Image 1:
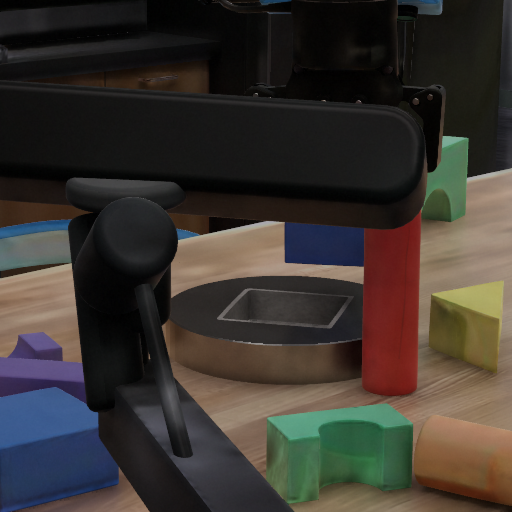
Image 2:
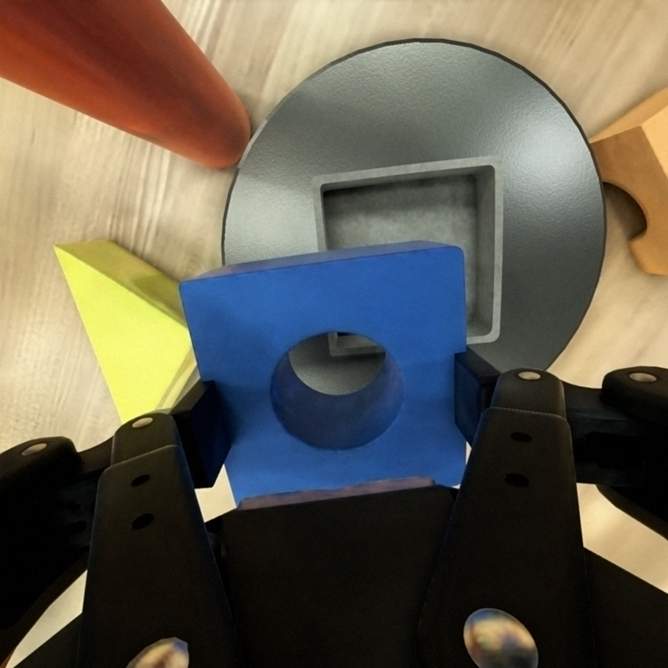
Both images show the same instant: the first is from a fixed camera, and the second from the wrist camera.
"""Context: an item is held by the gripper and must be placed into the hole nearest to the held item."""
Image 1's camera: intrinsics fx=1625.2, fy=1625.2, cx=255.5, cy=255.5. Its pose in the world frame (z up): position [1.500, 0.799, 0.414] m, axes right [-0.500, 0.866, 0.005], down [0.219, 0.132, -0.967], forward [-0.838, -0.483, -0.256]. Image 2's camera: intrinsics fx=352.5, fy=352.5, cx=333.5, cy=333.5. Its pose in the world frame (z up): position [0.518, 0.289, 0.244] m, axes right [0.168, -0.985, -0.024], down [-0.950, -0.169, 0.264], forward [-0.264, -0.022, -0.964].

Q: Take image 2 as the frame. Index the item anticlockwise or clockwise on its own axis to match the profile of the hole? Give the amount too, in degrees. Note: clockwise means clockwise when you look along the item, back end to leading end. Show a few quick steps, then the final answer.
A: Across its leading end, its midline runs from [240, 361] to [433, 338]
Matched to the hole, that would run from [240, 359] to [433, 340]
So it's rolled about 1° anticlockwise
Answer: 1 degree clockwise
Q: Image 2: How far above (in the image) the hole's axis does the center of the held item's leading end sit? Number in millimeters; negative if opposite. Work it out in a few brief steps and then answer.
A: Leading end at [335, 349], hole at [410, 263]
Gap along the axis ≈ 35.2 mm
Pushed straight in, it lands at [337, 327]
Its miss has a component of 64.8 px toward the bottom of the picture
Scale that way ≈ 2.09 px/mm
Offset = 64.8 / 2.09 = 31.0 mm
Answer: -31.0
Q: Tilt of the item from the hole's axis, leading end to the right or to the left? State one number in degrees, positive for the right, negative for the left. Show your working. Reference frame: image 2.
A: Leading end at [335, 349]
30 mm back along its center line: [336, 383]
If it were straight, that would be at [334, 379]
The difference has a component of 2.3 px to the right
At about 3.23 px/mm, that's 2.3 / 3.23 = 0.7 mm
Its back end leans asin(0.7 / 30) = 1° that way, so its leading end points to the left
Answer: -1
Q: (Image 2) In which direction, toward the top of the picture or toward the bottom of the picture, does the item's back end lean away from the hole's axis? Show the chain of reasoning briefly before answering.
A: Leading end at [335, 349]
30 mm back along its center line: [336, 383]
If it were straight, that would be at [334, 379]
The difference has a component of 3.6 px toward the bottom of the picture
At about 3.0 px/mm, that's 3.6 / 3.0 = 1.2 mm
Its back end leans asin(1.2 / 30) = 2° that way, so its leading end points toward the top of the picture
Answer: Down
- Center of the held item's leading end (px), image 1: [344, 254]
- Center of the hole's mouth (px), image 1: [286, 307]
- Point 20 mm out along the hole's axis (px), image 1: [286, 280]
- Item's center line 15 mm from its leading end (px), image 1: [345, 234]
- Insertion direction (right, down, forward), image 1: [-0.01, 0.97, 0.26]
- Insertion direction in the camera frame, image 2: [0.02, -0.26, 0.96]
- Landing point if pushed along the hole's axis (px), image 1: [343, 301]
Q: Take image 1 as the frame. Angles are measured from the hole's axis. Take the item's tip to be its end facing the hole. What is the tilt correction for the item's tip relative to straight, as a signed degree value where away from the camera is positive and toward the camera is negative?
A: +3°
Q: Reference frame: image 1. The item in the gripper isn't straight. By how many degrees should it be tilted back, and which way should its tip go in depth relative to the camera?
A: 3°, tip away from the camera
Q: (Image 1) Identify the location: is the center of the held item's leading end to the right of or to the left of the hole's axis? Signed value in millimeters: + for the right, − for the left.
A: 41.7
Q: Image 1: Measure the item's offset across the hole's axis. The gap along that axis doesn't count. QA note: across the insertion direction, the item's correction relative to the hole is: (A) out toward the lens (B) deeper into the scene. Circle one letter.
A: A
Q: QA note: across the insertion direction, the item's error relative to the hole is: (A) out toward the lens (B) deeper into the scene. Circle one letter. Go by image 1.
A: B
